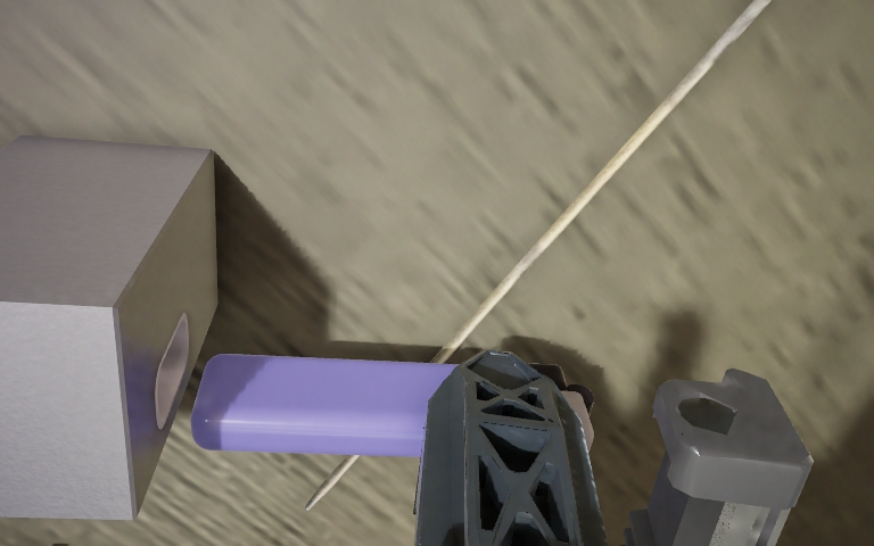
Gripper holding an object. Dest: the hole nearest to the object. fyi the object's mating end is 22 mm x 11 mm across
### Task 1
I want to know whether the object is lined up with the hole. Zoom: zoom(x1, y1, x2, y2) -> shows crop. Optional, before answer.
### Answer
zoom(90, 180, 440, 530)
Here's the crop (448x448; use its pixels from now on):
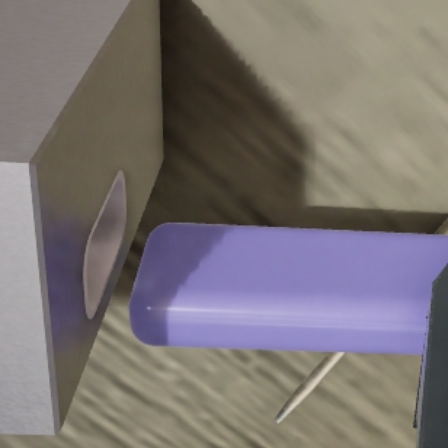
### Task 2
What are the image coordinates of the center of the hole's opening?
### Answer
[106, 241]
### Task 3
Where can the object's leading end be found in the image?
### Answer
[138, 280]
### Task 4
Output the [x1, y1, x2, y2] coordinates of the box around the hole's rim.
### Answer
[86, 179, 124, 309]
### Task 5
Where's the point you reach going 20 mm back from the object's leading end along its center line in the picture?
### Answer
[264, 285]
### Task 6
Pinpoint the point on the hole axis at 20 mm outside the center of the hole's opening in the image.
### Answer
[243, 247]
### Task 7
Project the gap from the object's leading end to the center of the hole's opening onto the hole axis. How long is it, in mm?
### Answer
2.7 mm
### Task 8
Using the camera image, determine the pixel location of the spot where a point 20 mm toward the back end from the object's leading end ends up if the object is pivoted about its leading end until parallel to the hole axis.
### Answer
[264, 286]
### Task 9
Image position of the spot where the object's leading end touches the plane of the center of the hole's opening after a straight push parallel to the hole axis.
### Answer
[121, 280]
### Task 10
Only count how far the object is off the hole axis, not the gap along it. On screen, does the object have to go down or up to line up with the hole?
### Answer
Up
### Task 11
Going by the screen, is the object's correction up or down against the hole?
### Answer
The correction is up on the screen.
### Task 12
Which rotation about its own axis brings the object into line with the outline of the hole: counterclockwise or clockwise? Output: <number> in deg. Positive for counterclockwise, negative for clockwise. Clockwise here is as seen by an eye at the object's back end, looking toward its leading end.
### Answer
-7
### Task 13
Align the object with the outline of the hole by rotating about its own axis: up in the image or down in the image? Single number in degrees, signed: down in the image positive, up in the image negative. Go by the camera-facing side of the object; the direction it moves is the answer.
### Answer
-7
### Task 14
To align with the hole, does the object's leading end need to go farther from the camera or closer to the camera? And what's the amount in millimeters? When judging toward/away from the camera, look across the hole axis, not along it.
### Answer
13.0 mm closer
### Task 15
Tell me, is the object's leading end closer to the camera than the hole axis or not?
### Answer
no
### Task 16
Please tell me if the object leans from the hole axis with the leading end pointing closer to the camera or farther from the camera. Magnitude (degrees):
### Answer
0°
